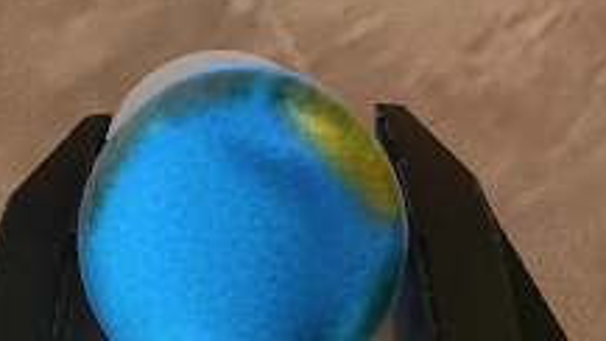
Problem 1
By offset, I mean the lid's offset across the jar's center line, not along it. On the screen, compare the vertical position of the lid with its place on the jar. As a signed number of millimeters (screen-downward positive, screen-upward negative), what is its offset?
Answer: +4.2 mm

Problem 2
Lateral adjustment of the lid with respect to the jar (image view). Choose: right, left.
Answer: Left

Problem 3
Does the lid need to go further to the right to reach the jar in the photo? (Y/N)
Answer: N

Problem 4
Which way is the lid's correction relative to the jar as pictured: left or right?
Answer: Left

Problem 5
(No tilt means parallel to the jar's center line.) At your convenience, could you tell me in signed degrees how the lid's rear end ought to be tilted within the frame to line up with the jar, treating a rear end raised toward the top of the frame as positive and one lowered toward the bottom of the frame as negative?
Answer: +6.7°

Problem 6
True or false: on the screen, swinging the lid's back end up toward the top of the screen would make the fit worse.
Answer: False
